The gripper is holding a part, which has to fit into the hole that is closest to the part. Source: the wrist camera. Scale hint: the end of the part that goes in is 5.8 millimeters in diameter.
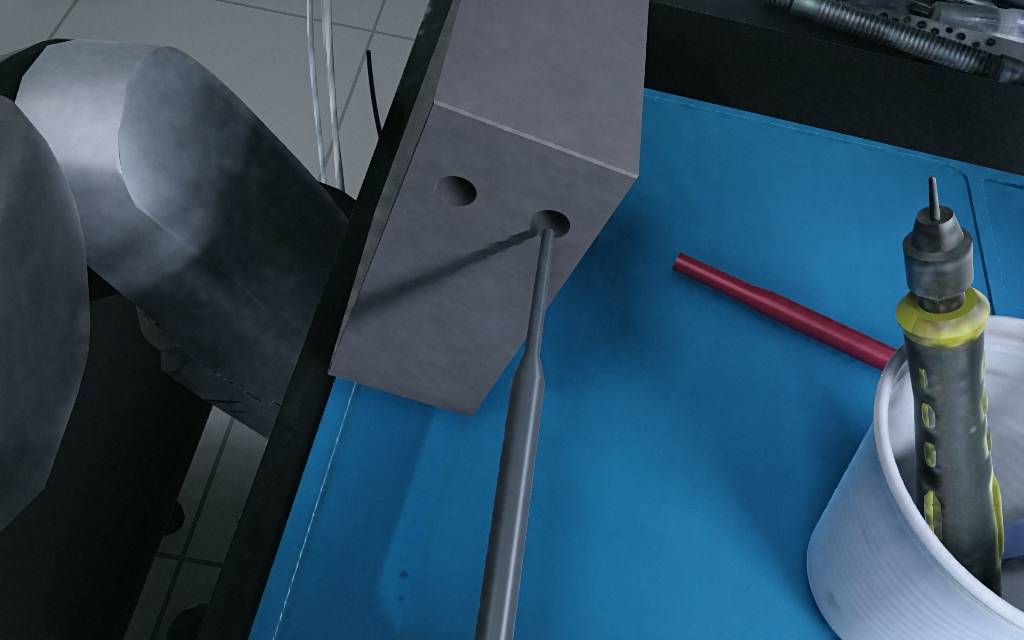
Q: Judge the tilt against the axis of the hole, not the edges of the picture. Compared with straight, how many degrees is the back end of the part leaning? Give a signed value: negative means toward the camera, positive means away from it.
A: +4°
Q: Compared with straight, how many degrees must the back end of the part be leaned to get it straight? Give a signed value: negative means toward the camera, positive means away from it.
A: -4°
